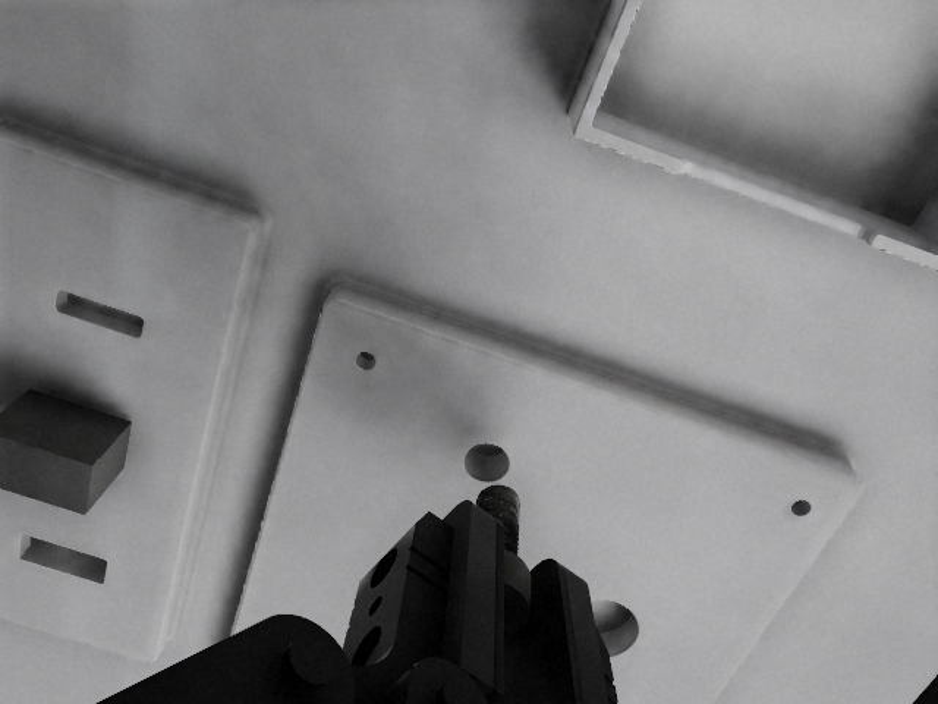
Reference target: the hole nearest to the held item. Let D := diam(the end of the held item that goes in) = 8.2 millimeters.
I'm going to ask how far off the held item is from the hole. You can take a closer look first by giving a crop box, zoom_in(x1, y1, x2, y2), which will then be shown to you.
zoom_in(420, 380, 570, 530)
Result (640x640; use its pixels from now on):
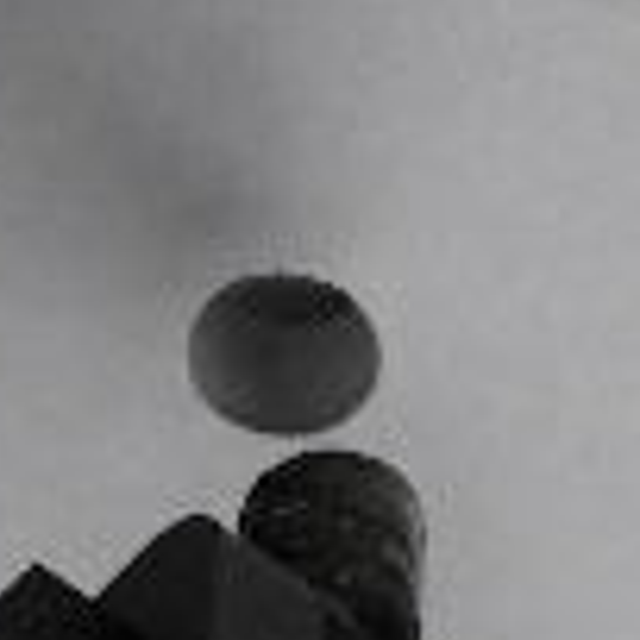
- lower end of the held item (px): (332, 521)
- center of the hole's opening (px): (282, 357)
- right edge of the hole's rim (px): (378, 366)
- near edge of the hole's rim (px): (288, 275)
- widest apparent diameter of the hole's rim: 192 px
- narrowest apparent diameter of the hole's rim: 159 px
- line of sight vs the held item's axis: 37 deg
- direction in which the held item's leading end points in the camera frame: [0.08, -0.44, 0.90]
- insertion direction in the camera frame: [0.08, -0.44, 0.90]
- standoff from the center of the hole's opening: 10 mm
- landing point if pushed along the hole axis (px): (341, 389)
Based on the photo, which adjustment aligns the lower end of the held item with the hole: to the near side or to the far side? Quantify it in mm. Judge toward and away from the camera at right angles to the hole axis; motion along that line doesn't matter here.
near side, 1 mm
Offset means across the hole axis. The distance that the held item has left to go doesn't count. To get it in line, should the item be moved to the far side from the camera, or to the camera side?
To the camera side, 1 mm.
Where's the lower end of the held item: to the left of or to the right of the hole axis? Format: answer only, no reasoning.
right
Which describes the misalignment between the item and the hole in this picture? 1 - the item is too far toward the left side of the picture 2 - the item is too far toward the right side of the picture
2
